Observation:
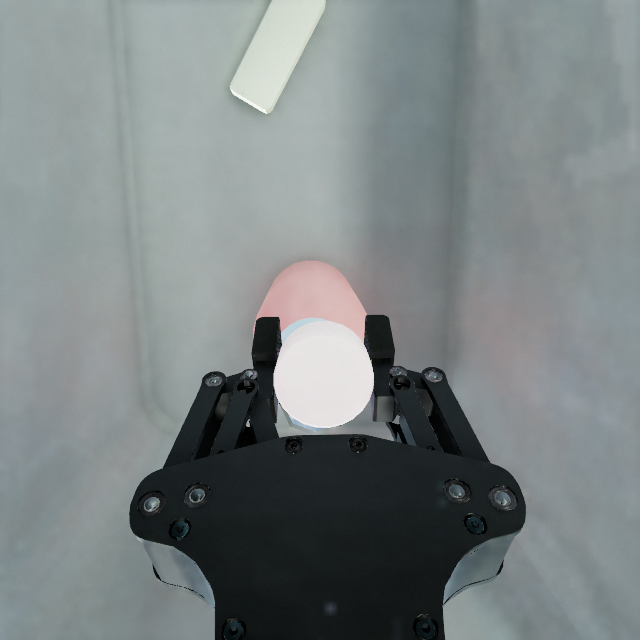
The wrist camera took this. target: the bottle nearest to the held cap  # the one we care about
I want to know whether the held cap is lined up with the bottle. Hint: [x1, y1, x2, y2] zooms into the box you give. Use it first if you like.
[210, 240, 440, 470]
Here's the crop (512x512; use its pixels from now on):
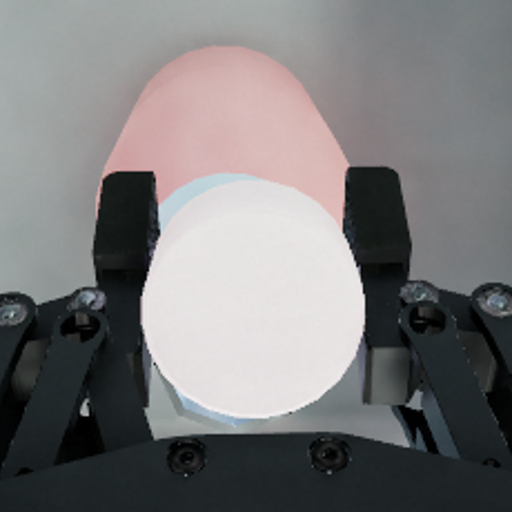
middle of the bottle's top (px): [233, 360]
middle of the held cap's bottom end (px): [252, 279]
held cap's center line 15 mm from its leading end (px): [253, 312]
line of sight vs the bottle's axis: 21°
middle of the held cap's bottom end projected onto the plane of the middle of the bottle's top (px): [251, 272]
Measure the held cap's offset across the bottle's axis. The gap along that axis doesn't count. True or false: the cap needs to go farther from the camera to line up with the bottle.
True
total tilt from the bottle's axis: 1°
